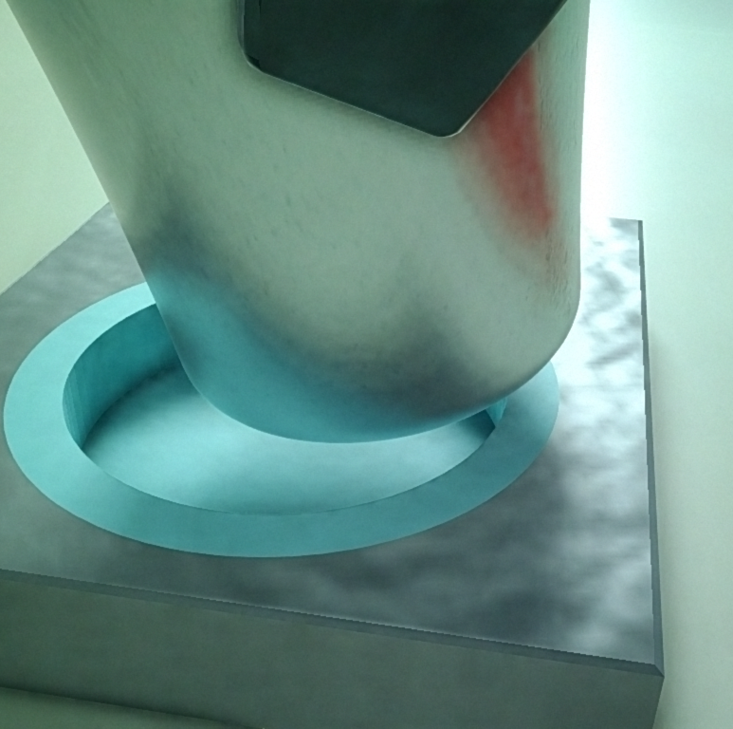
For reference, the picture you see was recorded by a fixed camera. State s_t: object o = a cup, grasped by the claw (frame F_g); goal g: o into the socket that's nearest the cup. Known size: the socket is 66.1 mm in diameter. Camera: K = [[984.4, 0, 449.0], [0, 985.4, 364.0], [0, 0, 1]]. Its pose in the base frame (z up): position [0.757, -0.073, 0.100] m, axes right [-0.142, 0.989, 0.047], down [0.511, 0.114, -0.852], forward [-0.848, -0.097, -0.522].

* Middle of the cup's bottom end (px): [383, 321]
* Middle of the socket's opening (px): [292, 372]
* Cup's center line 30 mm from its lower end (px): [346, 140]
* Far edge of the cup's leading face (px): [373, 229]
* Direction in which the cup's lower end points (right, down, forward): [0.12, 0.78, 0.61]
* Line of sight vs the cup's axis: 55°
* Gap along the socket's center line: 0.007 m
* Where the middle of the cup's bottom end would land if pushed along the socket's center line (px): [382, 363]
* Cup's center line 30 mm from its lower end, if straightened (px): [386, 129]
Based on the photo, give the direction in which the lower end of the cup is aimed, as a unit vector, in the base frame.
[-0.14, 0.15, -0.98]
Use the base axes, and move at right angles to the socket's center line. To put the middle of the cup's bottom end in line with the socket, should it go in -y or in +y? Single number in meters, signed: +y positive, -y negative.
-0.013
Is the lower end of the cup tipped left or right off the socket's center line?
Right
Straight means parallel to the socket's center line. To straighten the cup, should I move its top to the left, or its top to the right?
Top to the right
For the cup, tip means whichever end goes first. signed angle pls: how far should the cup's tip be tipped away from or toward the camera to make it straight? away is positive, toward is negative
-5°
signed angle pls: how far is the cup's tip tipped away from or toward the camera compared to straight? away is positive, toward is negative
+5°
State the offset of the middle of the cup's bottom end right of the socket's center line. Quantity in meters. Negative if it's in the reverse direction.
0.014
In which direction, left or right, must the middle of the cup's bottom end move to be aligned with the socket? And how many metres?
Left, 0.014 m
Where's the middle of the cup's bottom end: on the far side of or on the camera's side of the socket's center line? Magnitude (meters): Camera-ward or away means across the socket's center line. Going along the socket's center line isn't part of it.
Far side, 0.002 m
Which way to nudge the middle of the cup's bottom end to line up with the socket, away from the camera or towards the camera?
Towards
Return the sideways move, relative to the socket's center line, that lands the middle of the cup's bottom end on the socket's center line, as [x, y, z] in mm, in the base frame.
[5.8, -12.9, 0.0]
